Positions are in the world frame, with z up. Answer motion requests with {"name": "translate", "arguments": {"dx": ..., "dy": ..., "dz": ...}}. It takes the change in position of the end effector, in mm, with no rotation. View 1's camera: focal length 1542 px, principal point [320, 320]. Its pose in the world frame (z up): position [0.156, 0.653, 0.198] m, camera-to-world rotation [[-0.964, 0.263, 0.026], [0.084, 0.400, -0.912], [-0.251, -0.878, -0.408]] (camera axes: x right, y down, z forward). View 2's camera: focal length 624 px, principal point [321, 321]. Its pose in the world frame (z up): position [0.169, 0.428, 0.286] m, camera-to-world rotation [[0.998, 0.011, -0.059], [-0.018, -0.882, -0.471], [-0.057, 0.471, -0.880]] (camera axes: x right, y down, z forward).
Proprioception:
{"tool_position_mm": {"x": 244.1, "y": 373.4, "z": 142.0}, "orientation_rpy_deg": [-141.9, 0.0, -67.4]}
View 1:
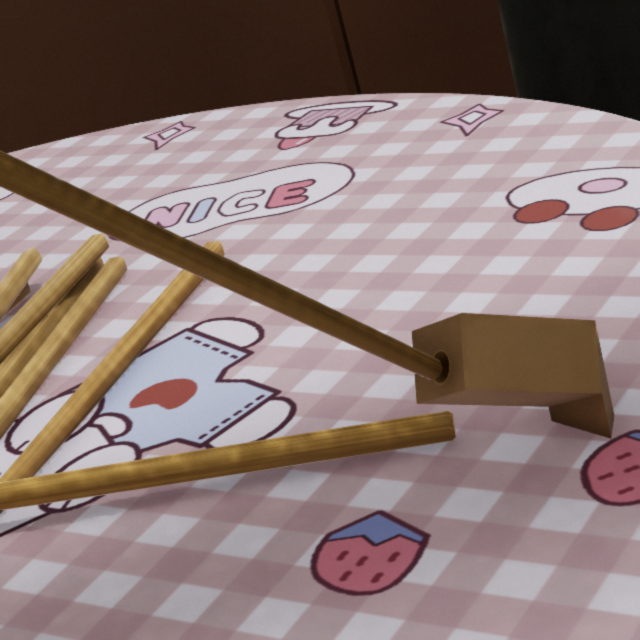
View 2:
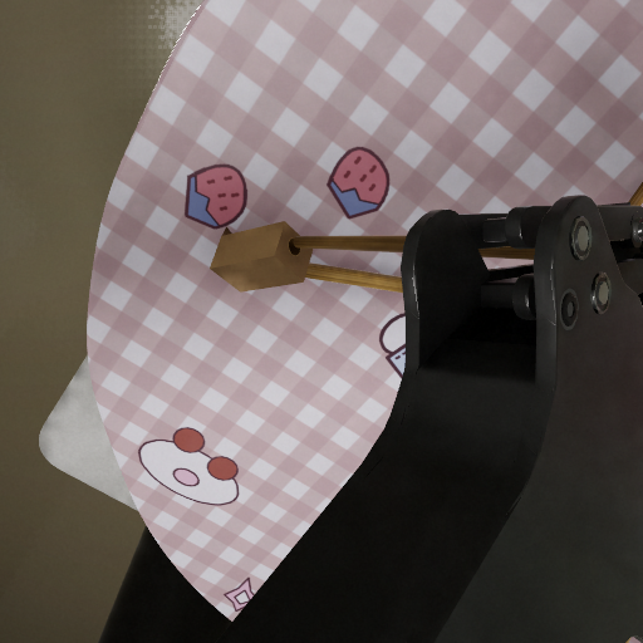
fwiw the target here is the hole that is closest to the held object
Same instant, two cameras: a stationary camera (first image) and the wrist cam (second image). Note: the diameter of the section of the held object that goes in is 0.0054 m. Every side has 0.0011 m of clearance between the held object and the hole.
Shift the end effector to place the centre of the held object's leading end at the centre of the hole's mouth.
{"name": "translate", "arguments": {"dx": -1.1, "dy": -2.4, "dz": -0.5}}
